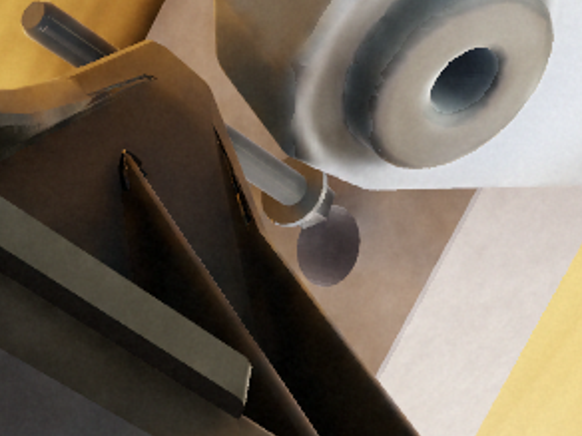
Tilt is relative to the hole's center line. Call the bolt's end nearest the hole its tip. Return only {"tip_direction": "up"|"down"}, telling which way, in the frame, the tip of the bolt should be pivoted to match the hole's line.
{"tip_direction": "up"}
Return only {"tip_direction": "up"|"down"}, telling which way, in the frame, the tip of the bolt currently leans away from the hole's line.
{"tip_direction": "down"}
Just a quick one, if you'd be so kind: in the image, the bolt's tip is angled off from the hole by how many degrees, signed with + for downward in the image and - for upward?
+12°
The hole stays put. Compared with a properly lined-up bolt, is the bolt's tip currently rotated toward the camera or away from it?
The tip is rotated 4° away from the camera.
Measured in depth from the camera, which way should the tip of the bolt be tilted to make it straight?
Toward the camera
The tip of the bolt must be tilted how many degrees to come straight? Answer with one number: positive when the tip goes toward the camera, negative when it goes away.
+4°
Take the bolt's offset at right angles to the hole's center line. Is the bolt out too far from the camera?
Yes
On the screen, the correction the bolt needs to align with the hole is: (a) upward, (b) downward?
(b) downward
